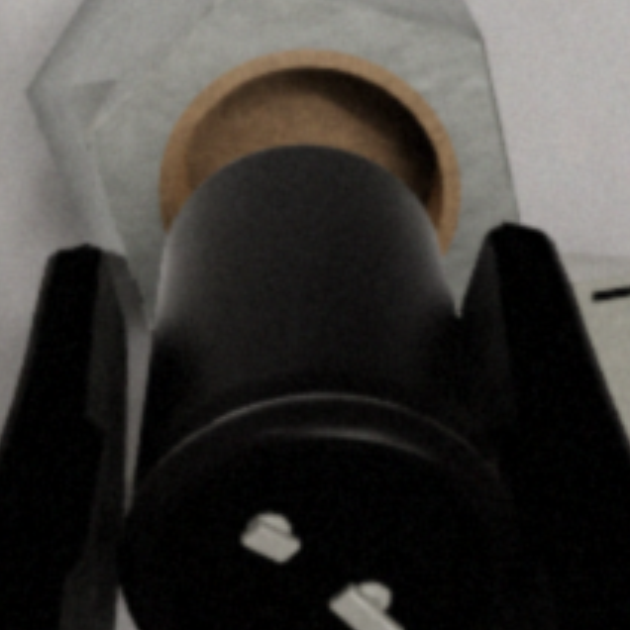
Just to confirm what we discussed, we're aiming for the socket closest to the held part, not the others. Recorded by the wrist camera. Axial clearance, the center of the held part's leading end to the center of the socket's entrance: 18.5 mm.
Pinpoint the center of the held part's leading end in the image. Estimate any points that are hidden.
(301, 263)
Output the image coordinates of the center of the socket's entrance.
(309, 198)
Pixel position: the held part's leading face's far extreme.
(294, 373)
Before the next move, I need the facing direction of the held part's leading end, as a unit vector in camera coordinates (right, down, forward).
[-0.05, -0.52, 0.85]
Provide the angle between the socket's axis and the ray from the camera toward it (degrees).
20°
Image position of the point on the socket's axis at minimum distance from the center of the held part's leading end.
(306, 261)
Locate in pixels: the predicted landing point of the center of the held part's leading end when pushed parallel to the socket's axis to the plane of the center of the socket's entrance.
(305, 199)
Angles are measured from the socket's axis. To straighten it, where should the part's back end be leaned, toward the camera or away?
It should be leaned toward the camera.
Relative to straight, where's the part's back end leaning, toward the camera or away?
It's leaning away from the camera.
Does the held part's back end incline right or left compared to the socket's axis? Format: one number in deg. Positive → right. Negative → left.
+3
